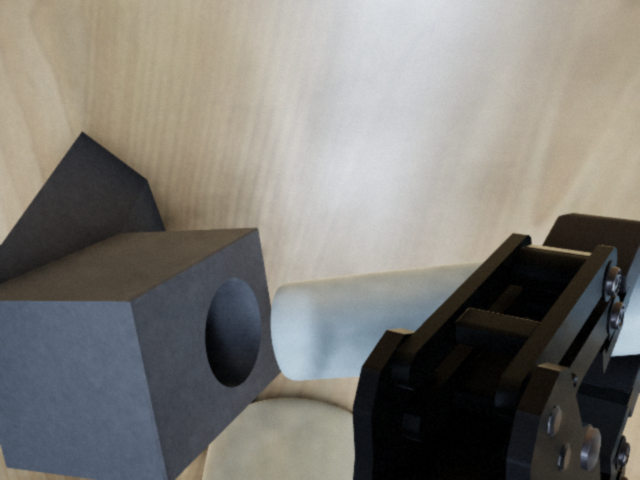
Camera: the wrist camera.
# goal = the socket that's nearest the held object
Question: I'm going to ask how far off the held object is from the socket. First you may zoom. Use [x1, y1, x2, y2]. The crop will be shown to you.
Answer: [180, 130, 510, 460]
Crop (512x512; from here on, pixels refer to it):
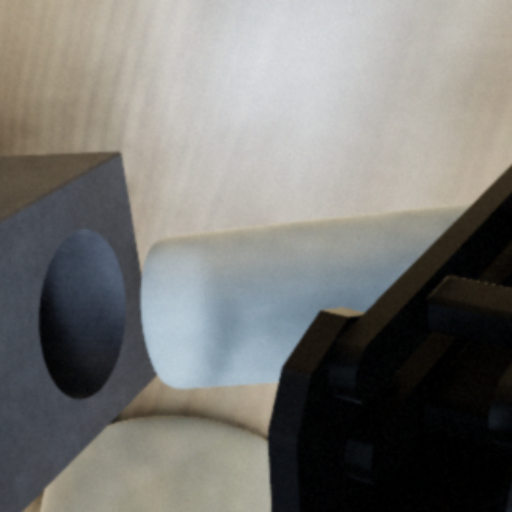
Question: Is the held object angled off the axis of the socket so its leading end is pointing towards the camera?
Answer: Yes
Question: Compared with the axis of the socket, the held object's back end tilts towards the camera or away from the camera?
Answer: Away
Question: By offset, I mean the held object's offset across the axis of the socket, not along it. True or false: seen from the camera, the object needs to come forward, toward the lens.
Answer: True
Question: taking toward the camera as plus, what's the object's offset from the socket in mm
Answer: -8.4 mm
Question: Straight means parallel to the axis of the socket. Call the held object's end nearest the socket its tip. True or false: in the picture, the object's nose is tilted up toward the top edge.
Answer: False
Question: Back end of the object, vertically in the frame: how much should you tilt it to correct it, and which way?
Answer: 6°, down
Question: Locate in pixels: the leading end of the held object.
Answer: (164, 312)
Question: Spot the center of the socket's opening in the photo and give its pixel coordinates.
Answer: (85, 313)
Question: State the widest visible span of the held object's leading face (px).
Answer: 151
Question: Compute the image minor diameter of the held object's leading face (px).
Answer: 50
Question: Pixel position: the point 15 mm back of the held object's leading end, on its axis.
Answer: (254, 304)
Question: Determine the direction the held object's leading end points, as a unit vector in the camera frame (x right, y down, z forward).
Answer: [-0.95, 0.12, 0.28]
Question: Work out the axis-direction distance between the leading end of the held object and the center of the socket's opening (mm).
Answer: 9.7
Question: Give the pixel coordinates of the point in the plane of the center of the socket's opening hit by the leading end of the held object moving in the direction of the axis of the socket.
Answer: (111, 311)
